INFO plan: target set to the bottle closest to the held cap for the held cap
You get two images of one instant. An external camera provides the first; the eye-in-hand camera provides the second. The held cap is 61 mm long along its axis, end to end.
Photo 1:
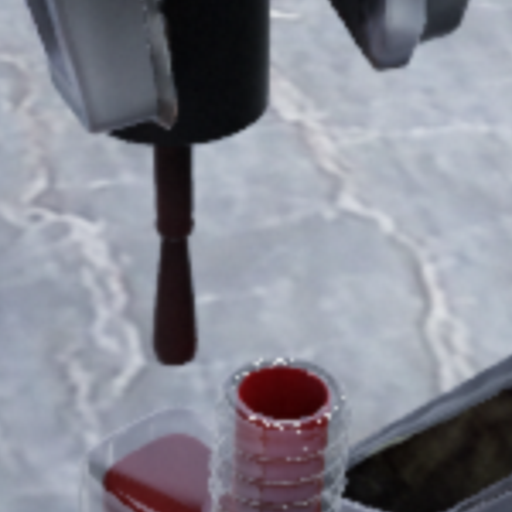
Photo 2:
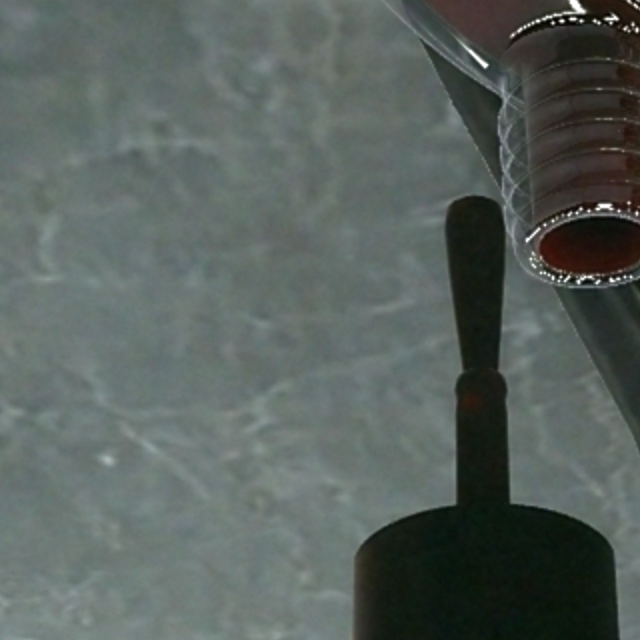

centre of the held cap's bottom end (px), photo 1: (174, 358)
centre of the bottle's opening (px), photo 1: (283, 392)
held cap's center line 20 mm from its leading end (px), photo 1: (170, 154)
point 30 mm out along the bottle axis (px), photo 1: (298, 78)
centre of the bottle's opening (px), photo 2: (595, 246)
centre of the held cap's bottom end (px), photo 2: (474, 205)
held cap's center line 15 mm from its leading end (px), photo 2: (478, 410)
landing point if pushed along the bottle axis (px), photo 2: (474, 200)
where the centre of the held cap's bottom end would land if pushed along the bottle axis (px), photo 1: (174, 361)
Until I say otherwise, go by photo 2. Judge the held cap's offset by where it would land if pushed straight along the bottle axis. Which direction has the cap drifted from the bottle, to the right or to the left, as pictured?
It has drifted to the left.
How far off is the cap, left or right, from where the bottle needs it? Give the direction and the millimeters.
7.8 mm left
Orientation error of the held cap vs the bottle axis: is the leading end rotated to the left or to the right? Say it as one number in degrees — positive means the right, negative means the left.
0
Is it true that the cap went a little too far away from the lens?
No
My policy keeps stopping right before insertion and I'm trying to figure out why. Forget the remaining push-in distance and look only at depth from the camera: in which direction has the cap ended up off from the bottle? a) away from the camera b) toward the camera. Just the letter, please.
b
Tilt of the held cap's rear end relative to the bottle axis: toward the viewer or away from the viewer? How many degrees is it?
2° toward
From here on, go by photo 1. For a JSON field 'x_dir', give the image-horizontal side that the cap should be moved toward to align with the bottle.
right
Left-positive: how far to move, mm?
-9.3 mm
